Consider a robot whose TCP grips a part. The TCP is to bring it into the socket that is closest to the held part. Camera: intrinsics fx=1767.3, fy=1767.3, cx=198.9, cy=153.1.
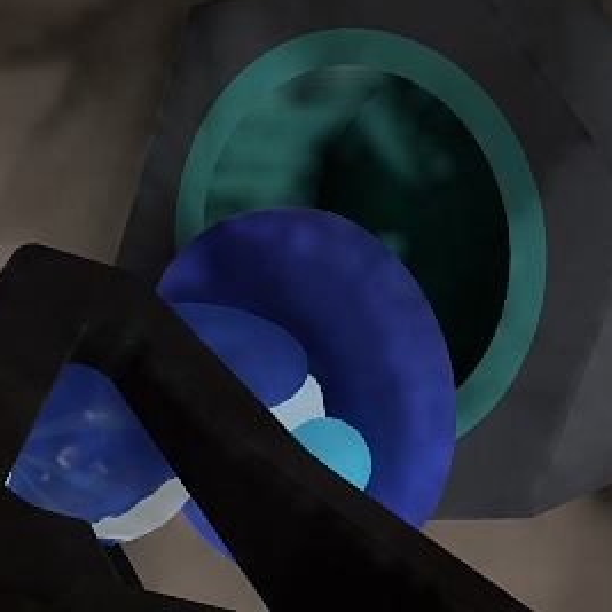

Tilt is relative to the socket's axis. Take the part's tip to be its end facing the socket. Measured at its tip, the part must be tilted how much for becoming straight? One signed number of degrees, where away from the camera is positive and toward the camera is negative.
+5.3°
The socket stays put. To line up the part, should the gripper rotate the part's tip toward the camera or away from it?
Rotate the tip 5.3° away from the camera.
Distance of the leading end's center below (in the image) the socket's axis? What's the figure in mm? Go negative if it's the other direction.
+16.6
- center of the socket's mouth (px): (346, 246)
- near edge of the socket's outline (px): (505, 211)
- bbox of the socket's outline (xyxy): [202, 65, 510, 426]
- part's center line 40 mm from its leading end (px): (64, 446)
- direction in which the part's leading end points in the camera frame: [0.67, -0.05, 0.74]
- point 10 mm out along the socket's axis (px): (303, 252)
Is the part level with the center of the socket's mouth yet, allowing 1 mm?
no
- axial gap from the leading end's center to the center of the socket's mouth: 13.8 mm
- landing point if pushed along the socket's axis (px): (364, 375)
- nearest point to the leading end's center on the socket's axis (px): (286, 255)
